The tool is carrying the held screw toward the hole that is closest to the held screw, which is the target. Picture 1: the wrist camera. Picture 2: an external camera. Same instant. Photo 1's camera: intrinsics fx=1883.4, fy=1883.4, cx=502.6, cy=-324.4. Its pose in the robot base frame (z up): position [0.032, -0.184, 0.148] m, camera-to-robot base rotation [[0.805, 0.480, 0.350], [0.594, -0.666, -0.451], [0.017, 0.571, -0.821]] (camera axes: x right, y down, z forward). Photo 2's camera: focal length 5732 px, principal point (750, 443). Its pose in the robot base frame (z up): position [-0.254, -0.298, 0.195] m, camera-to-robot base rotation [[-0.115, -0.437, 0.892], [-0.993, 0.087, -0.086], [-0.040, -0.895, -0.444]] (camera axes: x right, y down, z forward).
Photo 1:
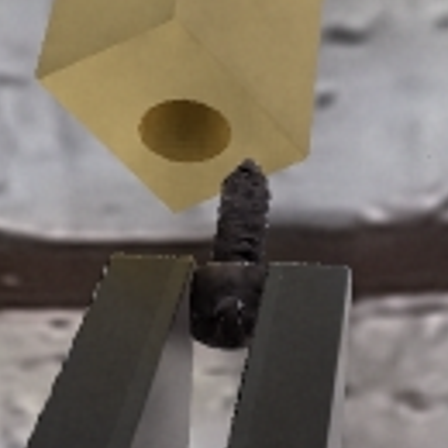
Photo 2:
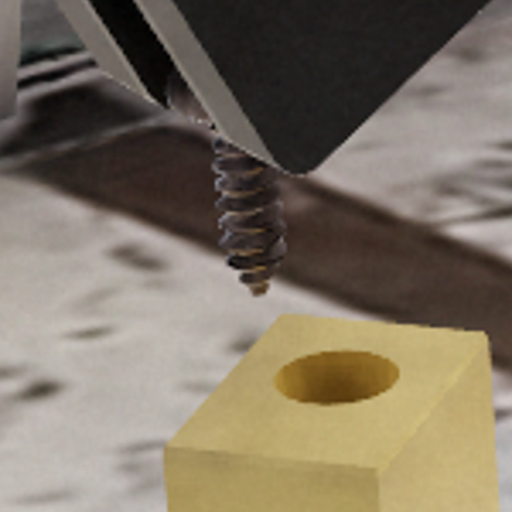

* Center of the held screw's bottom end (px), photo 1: (248, 163)
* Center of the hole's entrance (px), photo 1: (185, 131)
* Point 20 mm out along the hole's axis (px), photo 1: (154, 322)
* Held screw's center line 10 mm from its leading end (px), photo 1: (236, 256)
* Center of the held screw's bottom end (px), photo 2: (259, 292)
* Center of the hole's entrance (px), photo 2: (336, 377)
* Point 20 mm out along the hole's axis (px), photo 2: (314, 97)
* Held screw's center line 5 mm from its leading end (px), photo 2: (253, 223)
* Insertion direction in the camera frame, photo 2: [0.04, 0.90, 0.44]
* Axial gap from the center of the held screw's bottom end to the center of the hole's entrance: 4.6 mm
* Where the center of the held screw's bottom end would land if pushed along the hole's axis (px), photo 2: (265, 355)
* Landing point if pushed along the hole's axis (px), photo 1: (253, 122)
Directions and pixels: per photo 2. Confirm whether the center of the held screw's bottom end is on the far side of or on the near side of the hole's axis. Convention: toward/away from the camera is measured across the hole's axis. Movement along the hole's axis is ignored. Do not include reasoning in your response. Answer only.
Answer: Far side
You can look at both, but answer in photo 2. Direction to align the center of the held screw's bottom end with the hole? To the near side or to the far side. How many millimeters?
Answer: Near side, 4.3 mm
